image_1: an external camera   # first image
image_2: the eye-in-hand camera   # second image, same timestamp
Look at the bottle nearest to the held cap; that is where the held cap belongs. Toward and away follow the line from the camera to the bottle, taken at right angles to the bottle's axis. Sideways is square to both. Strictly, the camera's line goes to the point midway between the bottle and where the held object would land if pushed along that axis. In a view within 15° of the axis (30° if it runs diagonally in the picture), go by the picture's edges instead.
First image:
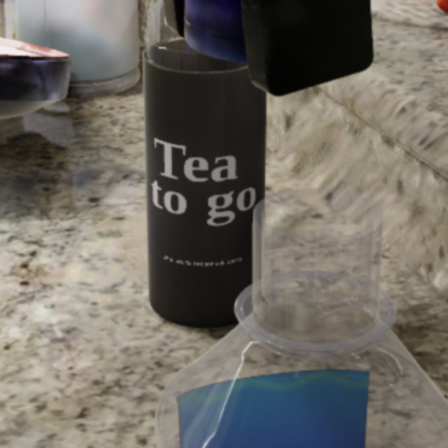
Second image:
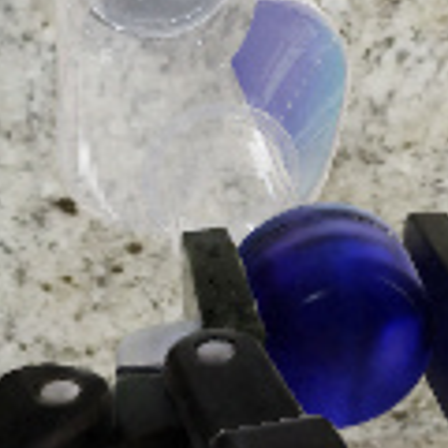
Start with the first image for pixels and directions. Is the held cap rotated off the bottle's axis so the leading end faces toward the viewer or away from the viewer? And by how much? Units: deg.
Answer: away, 1 deg
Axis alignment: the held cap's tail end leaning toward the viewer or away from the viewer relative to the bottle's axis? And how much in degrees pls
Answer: toward, 1 deg
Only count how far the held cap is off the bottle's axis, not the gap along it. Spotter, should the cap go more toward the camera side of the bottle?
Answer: Yes
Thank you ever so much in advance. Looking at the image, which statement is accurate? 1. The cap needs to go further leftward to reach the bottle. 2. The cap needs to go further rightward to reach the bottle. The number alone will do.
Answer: 2
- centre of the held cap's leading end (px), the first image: (267, 37)
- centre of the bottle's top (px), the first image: (318, 213)
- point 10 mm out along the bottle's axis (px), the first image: (319, 165)
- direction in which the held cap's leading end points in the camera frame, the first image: [0.01, 0.89, 0.45]
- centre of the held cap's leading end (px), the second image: (316, 287)
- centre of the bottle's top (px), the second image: (236, 226)
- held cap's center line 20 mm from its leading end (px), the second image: (343, 361)
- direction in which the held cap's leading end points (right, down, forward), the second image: [-0.05, -0.46, 0.89]
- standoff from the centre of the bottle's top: 34 mm
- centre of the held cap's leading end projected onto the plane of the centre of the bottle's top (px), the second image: (276, 186)
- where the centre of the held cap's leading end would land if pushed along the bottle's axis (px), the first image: (264, 206)
